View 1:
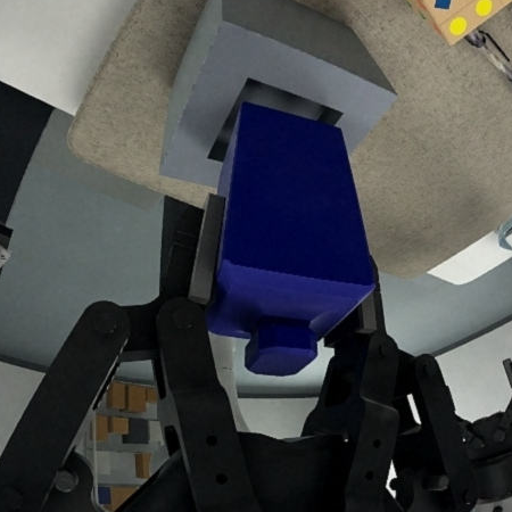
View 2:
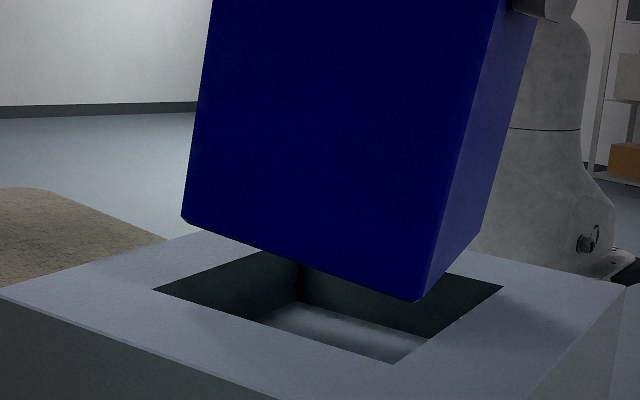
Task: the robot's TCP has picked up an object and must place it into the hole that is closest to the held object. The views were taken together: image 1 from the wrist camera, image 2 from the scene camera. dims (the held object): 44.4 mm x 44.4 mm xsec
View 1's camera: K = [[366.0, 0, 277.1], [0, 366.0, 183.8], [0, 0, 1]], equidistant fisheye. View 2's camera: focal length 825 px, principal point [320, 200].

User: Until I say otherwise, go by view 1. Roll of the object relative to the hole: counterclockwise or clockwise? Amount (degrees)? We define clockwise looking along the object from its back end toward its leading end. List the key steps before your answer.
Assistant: Across its leading end, its midline runs from [229, 141] to [322, 164]
Matched to the hole, that would run from [232, 135] to [319, 169]
So it's rolled about 9° counterclockwise
=> 9° counterclockwise

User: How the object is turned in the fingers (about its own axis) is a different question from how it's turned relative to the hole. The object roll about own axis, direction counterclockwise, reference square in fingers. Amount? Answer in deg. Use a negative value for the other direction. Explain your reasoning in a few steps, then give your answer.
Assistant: Across its leading end, its midline runs from [229, 141] to [322, 164]
Square in the fingers, that would run from [230, 137] to [320, 167]
So it's rolled about 6° counterclockwise
=> 6

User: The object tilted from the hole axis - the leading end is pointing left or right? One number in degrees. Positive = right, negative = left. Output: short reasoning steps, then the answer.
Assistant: Leading end at [277, 152]
50 mm back along its center line: [278, 241]
If it were straight, that would be at [296, 247]
The difference has a component of 16.1 px left
At about 2.79 px/mm, that's 16.1 / 2.79 = 5.8 mm
Its back end leans asin(5.8 / 50) = 7° that way, so its leading end points right
=> 7

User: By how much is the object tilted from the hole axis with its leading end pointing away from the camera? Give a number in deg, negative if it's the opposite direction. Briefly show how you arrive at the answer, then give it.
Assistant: Leading end at [277, 152]
50 mm back along its center line: [278, 241]
If it were straight, that would be at [296, 247]
The difference has a component of 7.8 px closer to the camera
At about 1.44 px/mm, that's 7.8 / 1.44 = 5.4 mm
Its back end leans asin(5.4 / 50) = 6° that way, so its leading end points farther from the camera
=> 6
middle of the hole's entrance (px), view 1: [273, 135]
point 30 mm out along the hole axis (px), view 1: [283, 182]
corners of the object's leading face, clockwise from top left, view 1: [242, 99], [342, 127], [305, 196], [219, 176]
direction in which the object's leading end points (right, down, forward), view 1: [-0.01, -0.69, 0.73]
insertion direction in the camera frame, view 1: [-0.14, -0.74, 0.65]
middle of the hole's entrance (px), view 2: [336, 288]
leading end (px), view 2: [340, 228]
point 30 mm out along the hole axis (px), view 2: [349, 132]
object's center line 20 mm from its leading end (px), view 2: [362, 126]
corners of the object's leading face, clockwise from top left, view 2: [176, 221], [286, 171], [480, 233], [417, 308]
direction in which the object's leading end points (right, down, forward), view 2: [-0.19, 0.93, 0.32]
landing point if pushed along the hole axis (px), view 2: [335, 287]
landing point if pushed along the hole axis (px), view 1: [274, 135]

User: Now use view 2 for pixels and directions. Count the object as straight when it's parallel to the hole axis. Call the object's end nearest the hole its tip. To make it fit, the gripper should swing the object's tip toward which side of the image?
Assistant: Right

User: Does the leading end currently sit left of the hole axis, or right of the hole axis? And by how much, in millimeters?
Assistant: 0.2 mm left
